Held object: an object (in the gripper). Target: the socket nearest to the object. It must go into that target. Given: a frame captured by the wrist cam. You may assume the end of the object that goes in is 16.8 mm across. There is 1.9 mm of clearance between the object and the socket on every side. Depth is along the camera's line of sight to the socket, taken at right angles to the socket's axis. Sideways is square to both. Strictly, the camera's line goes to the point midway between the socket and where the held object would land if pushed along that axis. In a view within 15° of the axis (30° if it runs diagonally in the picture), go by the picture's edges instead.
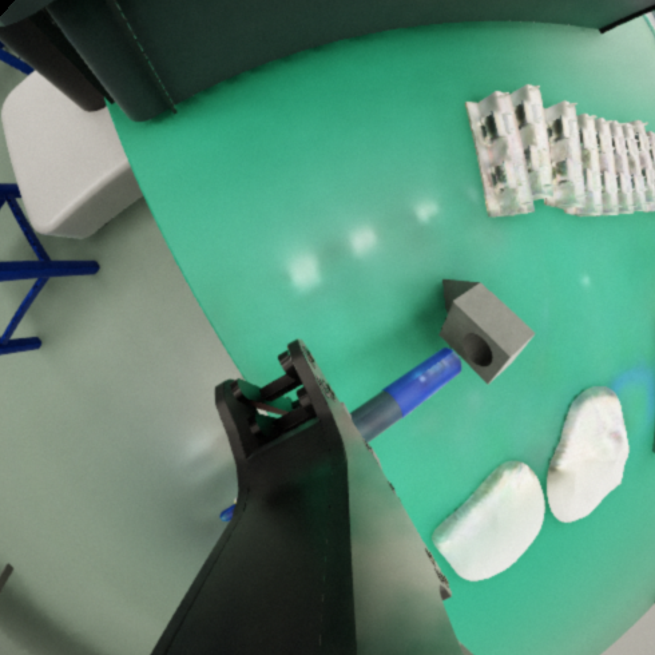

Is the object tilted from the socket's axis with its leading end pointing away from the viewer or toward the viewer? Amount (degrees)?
toward, 1°

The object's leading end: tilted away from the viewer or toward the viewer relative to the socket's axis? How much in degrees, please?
toward, 1°

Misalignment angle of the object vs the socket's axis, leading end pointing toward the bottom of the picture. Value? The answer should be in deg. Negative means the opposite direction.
1

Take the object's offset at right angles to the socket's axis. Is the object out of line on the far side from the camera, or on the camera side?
On the far side from the camera, 10.5 mm.

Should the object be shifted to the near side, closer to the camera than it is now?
Yes

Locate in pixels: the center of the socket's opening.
(476, 349)

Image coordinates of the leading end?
(452, 359)

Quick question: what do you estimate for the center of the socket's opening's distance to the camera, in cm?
18.2 cm

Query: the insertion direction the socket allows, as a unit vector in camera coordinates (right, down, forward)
[0.78, -0.51, 0.36]

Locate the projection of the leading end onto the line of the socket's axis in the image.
(465, 359)

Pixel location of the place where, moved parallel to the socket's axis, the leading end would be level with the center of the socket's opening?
(463, 350)
